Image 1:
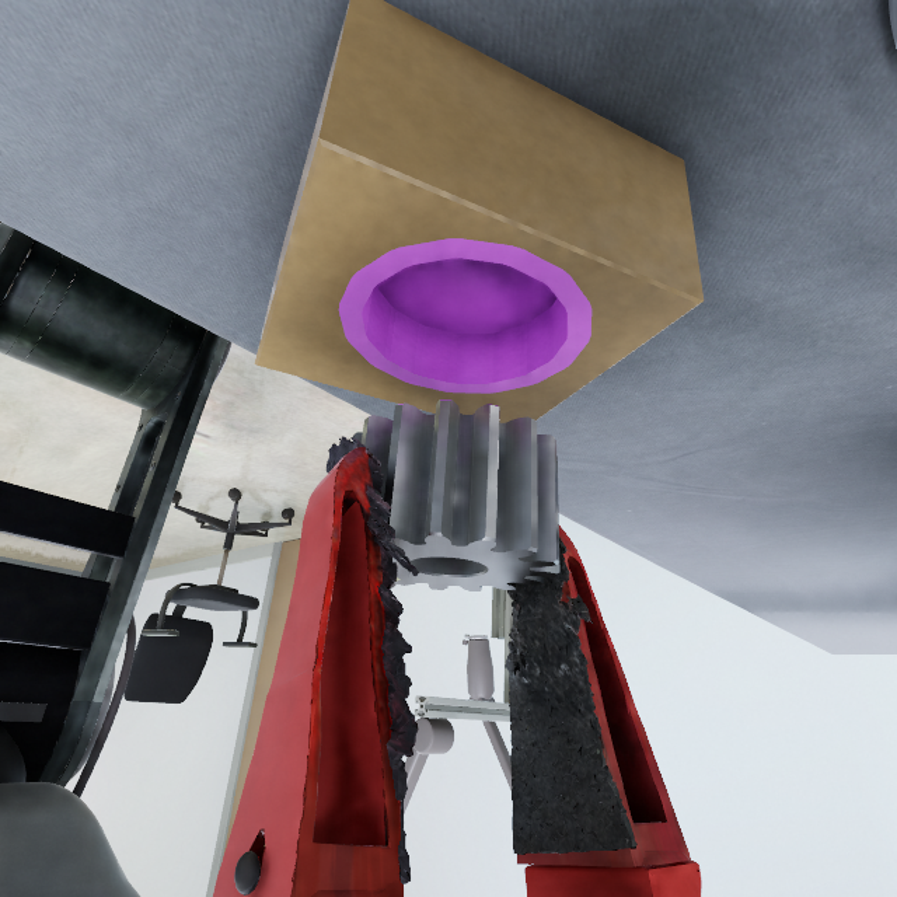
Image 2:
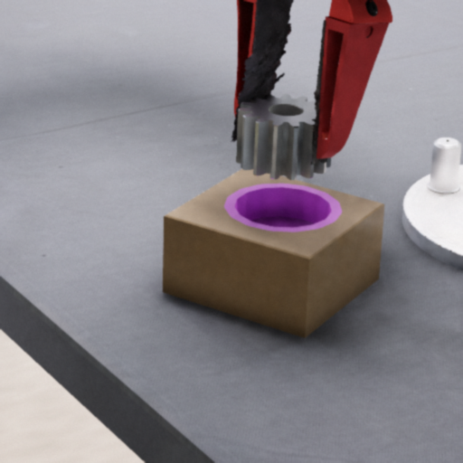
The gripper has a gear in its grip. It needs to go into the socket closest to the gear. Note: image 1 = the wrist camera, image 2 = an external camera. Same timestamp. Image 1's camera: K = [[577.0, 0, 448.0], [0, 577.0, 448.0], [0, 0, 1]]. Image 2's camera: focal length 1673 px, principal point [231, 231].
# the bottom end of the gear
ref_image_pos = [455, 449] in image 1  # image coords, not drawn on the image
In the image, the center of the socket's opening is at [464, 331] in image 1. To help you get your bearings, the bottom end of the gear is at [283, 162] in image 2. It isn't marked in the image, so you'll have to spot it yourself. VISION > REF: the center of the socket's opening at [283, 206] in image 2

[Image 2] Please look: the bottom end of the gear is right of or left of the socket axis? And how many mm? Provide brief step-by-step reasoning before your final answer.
Leading end at [283, 162], socket at [283, 206]
Gap along the axis ≈ 24.9 mm
Pushed straight in, it lands at [280, 213]
Its miss has a component of 2.1 px left
Scale that way ≈ 2.2 px/mm
Offset = 2.1 / 2.2 = 1.0 mm
Final answer: left, 1.0 mm
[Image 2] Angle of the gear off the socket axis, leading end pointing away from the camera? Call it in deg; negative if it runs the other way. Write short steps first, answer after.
If it were straight, the gear would be seen about 67° from end-on
It's seen about 68° from end-on
Its back end leans 68 - 67 = 1° away from the camera, so its leading end points toward the camera
Final answer: -1
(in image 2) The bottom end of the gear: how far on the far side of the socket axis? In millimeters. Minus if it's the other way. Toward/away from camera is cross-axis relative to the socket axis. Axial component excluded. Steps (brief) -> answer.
Image 2: leading end at [283, 162], socket at [283, 206]
Image 1: leading end at [455, 449], socket at [464, 331]
Let g be the gap along the axis, d the offset away from image 2's camera, and s the offset to the right in image 2
s ≈ -1.0 mm
In image 2 it looks 19.8 mm out along the axis: 0.91 g + 0.41 d = 19.8
In image 1 it looks 24.4 mm out along the axis: 0.81 g - 0.58 d - 0.05 s = 24.4
Solving: g = 25.0 mm, d = -7.1 mm
Final answer: -7.1
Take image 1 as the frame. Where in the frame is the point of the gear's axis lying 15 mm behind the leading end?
[450, 518]
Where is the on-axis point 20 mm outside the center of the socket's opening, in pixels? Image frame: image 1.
[459, 413]
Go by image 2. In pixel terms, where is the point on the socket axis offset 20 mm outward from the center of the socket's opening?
[285, 166]
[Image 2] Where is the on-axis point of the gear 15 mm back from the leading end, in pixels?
[285, 131]
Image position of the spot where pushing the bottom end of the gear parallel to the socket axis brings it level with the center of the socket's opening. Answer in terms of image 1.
[462, 349]
